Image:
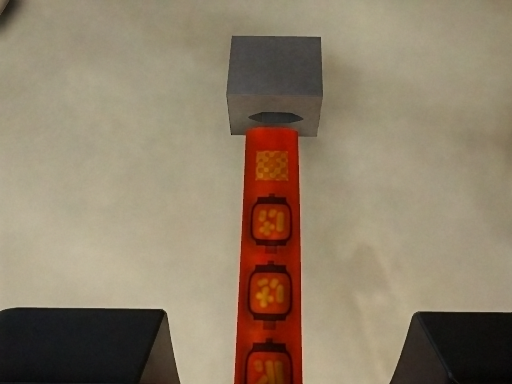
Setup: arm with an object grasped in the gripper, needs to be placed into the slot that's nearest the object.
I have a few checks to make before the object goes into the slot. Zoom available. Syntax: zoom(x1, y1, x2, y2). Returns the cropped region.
zoom(150, 40, 430, 320)
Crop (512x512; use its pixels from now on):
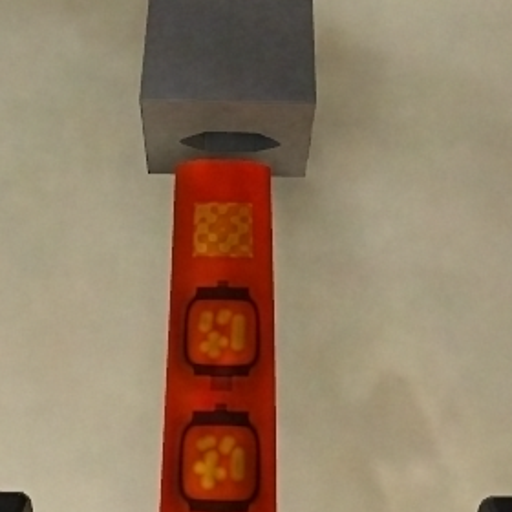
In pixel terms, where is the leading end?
[222, 164]
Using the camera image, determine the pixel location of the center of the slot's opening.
[230, 142]
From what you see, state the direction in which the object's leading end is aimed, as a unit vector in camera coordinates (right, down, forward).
[0.03, -0.89, 0.45]
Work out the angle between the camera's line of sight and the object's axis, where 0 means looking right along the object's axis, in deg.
55.7°
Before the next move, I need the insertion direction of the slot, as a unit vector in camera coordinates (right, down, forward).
[0.04, -0.87, 0.50]
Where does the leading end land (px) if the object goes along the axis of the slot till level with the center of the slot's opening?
[223, 141]
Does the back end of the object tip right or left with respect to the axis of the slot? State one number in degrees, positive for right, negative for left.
0.9
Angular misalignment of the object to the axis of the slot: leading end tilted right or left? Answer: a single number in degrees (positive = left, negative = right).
0.9
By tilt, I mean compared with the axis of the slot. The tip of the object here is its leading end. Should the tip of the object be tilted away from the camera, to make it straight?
Yes
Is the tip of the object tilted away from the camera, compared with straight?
No
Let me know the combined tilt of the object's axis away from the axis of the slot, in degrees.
3.0°
